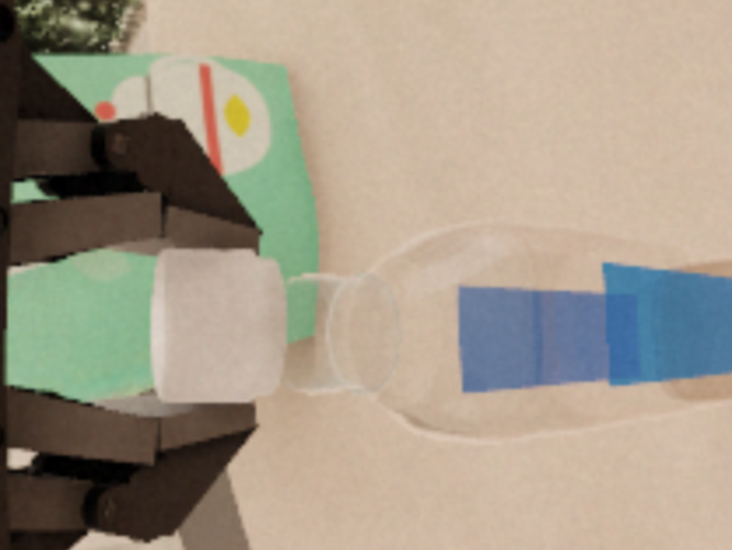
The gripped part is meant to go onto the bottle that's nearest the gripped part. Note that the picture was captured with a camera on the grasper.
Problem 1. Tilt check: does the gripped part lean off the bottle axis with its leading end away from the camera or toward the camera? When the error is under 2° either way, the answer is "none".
toward
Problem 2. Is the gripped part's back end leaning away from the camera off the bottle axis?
yes
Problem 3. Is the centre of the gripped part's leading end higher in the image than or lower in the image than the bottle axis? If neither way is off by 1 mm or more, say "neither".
higher
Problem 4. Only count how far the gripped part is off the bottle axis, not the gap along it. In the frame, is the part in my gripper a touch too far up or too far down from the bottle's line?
up
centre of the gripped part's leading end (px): [269, 326]
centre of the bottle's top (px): [303, 333]
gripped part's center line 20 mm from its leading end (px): [178, 325]
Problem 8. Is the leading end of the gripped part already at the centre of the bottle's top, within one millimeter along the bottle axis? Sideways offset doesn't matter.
no
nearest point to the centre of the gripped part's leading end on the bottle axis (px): [268, 333]
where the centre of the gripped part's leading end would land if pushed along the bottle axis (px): [303, 326]
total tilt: 14°
